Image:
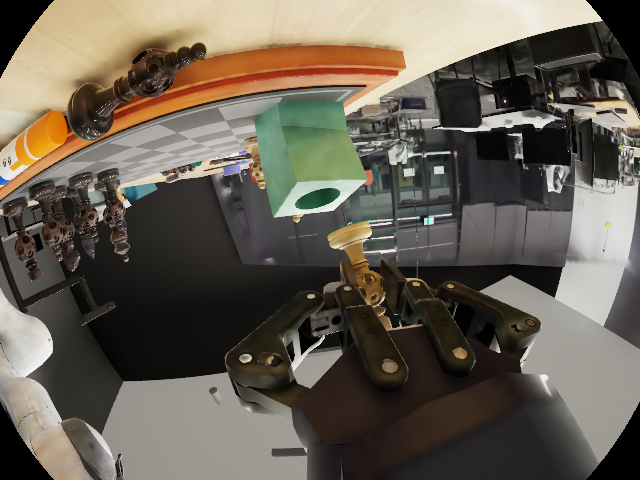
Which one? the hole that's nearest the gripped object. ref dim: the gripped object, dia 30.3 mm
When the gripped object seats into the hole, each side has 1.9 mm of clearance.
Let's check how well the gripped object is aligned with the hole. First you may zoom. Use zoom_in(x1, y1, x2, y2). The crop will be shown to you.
zoom_in(250, 160, 460, 370)
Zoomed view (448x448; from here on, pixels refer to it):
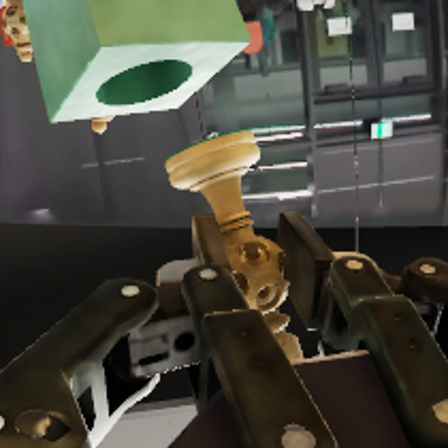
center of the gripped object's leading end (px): (208, 145)
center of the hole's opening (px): (144, 84)
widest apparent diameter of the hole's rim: 101 px
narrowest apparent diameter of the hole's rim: 37 px
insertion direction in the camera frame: [-0.28, -0.94, 0.21]
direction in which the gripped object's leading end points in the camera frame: [-0.30, -0.94, 0.16]

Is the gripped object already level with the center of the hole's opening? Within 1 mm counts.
no
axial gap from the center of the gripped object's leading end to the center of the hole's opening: 2.7 cm
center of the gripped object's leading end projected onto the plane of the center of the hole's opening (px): (183, 70)

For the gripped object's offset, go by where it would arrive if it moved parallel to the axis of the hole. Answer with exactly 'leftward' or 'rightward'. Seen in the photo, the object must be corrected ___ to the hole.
leftward

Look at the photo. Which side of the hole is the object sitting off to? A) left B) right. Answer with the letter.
B

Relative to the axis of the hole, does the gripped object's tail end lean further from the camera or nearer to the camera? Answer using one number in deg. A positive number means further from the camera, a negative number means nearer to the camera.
+3

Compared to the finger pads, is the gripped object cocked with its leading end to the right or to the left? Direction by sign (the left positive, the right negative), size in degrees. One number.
+15
